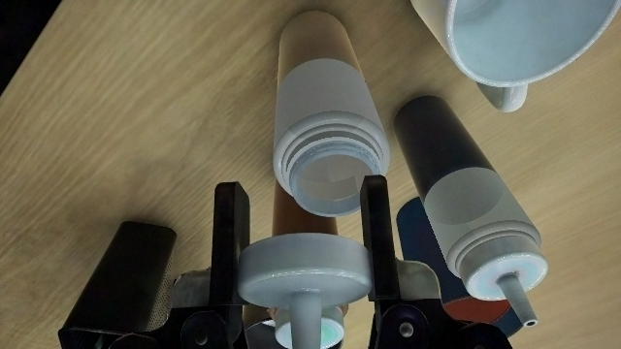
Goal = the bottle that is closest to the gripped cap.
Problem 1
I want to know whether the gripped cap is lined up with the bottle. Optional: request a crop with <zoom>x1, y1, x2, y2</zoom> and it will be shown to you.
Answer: <zoom>180, 69, 460, 349</zoom>
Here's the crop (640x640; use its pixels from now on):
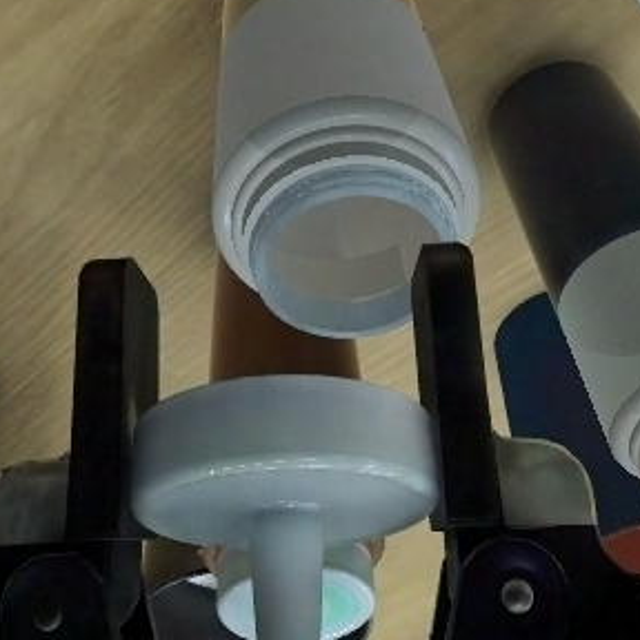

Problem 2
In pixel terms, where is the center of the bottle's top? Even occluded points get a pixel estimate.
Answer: (354,268)

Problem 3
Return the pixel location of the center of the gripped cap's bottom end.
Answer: (283,435)

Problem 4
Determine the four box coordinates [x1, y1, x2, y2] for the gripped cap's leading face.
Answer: [134, 372, 432, 481]

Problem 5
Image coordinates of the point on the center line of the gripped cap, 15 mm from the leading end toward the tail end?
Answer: (286,549)

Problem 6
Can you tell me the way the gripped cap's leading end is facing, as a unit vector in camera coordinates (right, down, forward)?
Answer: [-0.03, -0.83, 0.56]

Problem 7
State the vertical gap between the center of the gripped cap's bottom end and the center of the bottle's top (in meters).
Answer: 0.0335

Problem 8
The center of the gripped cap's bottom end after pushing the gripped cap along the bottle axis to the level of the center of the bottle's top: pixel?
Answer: (276,272)

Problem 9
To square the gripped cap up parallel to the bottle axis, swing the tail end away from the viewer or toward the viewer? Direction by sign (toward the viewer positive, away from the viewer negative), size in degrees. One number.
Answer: 17

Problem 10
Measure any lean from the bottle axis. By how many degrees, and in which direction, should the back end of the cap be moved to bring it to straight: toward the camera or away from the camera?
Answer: 17°, toward the camera

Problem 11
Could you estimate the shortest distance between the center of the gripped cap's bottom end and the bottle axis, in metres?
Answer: 0.0130
